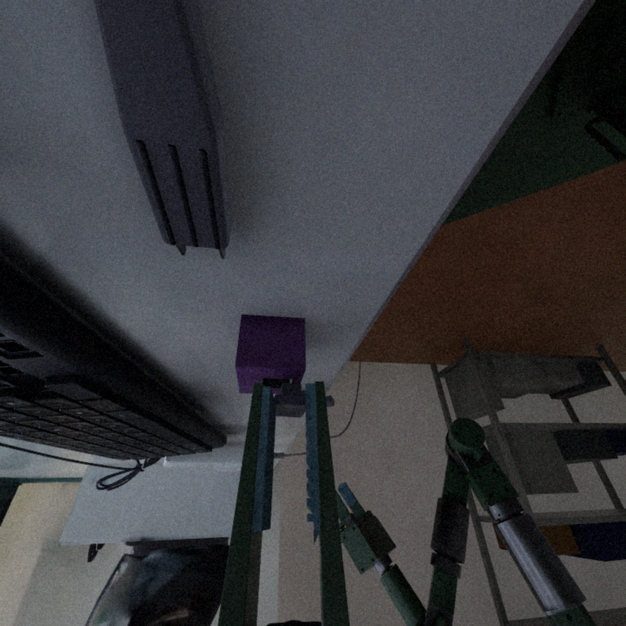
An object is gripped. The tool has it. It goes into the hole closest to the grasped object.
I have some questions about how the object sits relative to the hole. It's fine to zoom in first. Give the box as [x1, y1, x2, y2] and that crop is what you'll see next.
[250, 350, 350, 450]
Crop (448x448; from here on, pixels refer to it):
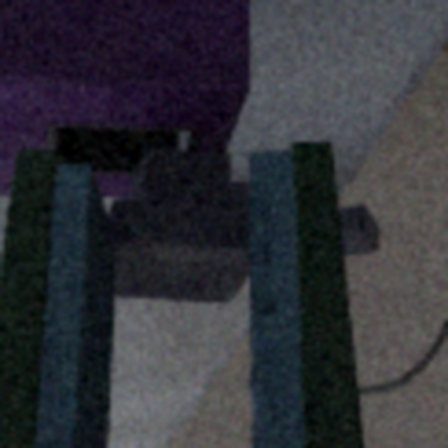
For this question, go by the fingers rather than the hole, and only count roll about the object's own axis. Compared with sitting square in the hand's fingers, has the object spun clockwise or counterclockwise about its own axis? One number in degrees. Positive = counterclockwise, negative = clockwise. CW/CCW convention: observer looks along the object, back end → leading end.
-15
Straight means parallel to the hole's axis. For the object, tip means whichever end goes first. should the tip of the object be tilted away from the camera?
no
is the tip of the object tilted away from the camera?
yes
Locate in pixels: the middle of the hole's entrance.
(121, 151)
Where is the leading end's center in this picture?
(180, 168)
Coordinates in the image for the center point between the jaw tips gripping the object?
(182, 203)
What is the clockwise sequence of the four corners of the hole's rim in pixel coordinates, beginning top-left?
(57, 127), (191, 131), (178, 173), (55, 170)
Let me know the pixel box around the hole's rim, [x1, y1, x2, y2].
[55, 127, 191, 173]
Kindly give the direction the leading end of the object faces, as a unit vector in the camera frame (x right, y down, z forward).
[-0.03, -0.78, 0.63]
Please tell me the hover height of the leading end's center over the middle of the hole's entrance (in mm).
2
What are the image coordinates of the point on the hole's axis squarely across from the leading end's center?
(120, 168)
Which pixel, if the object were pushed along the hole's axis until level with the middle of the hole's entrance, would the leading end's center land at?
(180, 151)
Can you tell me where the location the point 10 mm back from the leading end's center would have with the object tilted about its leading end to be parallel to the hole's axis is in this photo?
(179, 264)
